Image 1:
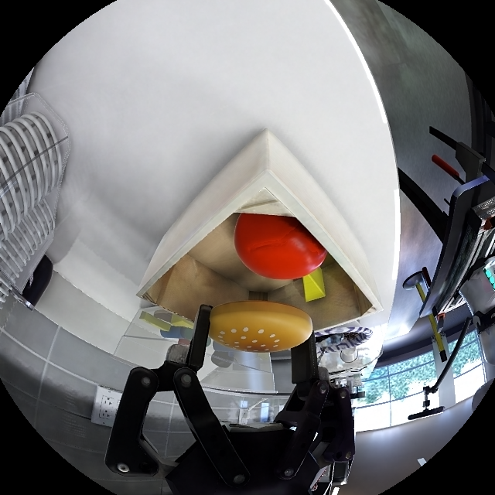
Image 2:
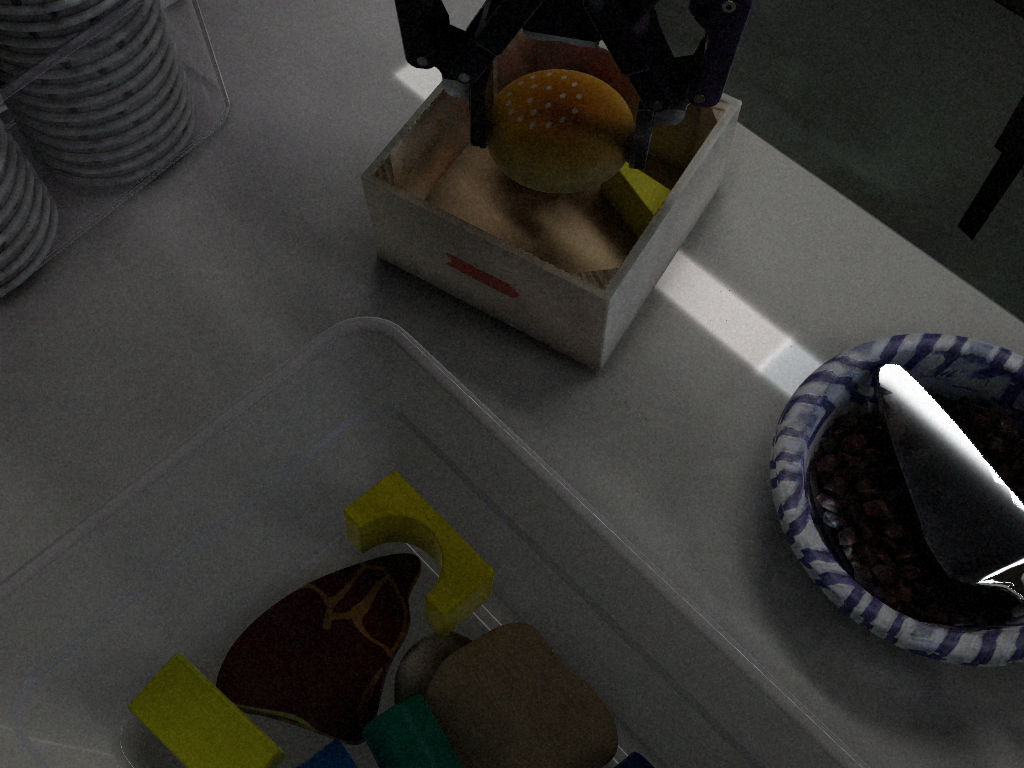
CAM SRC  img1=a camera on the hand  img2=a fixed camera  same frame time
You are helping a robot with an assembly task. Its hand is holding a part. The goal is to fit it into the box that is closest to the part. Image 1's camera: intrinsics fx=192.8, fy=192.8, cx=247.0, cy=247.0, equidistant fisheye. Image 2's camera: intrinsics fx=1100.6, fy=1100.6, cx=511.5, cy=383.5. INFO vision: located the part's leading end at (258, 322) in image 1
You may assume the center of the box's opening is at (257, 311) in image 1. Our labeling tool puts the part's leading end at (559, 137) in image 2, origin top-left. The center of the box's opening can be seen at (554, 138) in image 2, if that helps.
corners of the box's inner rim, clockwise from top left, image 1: (140, 296), (264, 186), (377, 310), (255, 343)
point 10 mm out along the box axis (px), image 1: (256, 325)
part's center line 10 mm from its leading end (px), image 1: (257, 337)
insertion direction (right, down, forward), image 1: [0.09, -0.73, 0.67]
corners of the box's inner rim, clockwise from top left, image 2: (511, 7), (730, 103), (603, 290), (371, 174)
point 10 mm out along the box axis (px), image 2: (554, 124)
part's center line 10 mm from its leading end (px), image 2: (559, 122)
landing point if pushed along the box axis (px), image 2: (558, 146)
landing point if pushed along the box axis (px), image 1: (259, 314)
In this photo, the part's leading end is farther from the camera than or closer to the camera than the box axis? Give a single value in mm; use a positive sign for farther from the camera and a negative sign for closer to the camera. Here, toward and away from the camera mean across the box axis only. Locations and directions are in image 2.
-4.6
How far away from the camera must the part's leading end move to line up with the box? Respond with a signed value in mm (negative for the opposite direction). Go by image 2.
+4.6
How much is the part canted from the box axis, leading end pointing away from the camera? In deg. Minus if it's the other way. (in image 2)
-1
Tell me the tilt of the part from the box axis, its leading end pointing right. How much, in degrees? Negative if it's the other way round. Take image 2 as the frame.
0
